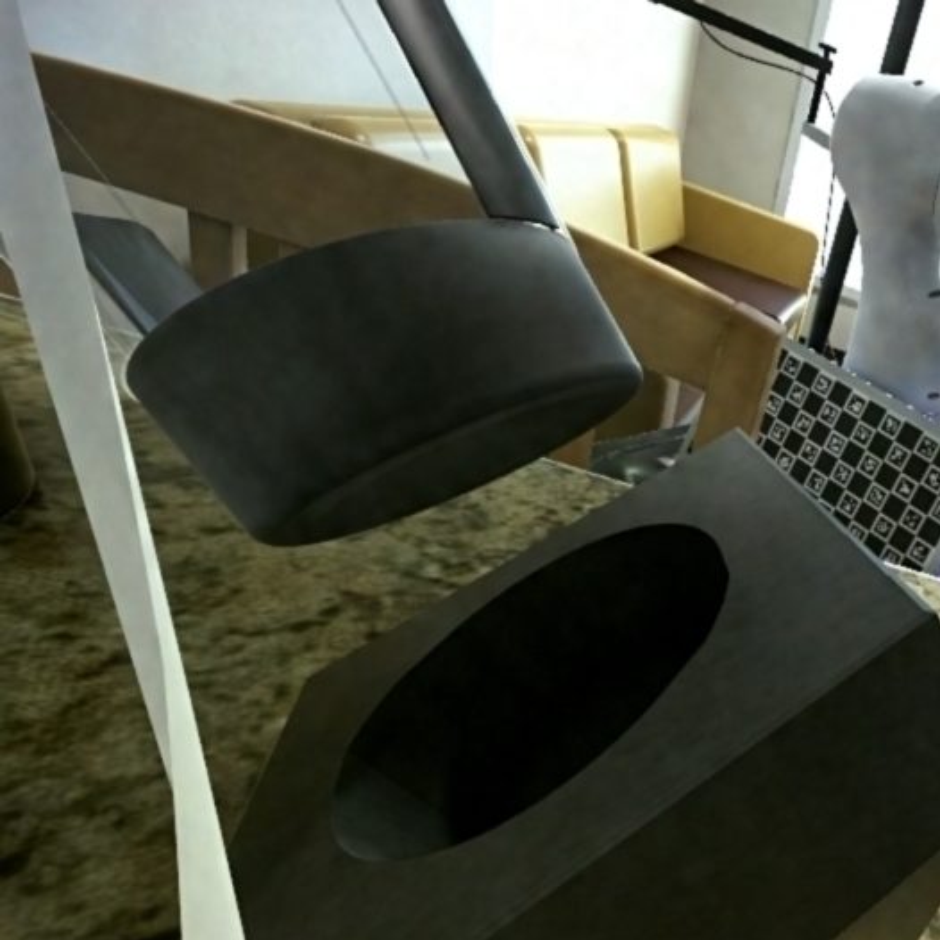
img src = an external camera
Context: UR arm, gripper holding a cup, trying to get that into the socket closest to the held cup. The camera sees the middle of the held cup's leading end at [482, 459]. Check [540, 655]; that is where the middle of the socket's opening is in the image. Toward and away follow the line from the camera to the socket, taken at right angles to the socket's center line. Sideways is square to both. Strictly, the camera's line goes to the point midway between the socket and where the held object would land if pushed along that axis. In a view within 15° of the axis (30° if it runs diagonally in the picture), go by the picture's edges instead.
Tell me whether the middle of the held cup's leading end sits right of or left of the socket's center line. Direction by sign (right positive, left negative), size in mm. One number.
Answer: 16.0
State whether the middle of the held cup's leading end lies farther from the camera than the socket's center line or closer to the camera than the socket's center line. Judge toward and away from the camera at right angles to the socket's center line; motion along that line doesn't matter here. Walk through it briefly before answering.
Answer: Leading end at [482, 459], socket at [540, 655]
Gap along the axis ≈ 29.9 mm
Pushed straight in, it lands at [574, 565]
Its miss has a component of 50.8 px farther from the camera
Scale that way ≈ 2.0 px/mm
Offset = 50.8 / 2.0 = 25.4 mm
=> Farther
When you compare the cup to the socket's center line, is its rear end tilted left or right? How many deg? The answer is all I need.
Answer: Right, 8°
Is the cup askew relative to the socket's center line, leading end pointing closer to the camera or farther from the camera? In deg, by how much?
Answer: Closer, 22°
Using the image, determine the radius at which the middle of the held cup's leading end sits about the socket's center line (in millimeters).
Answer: 30.0 mm
